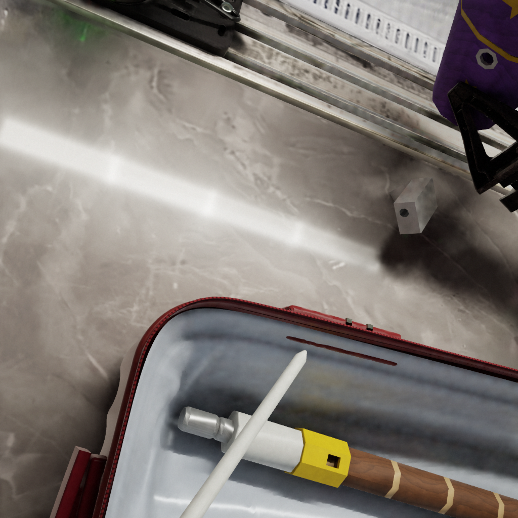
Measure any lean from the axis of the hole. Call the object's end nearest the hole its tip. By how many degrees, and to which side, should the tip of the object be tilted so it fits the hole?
4.9° to the right
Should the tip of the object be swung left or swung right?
It should be swung right.
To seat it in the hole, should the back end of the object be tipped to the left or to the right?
left
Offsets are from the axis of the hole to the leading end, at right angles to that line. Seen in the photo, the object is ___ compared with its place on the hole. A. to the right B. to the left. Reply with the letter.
A
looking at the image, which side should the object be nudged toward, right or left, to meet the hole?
left
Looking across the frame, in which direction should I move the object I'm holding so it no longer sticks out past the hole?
To the left.
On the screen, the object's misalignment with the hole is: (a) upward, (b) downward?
(a) upward
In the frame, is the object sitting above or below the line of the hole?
Above
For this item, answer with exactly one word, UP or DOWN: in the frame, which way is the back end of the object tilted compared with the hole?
UP
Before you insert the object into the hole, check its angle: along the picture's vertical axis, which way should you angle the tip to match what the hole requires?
Up
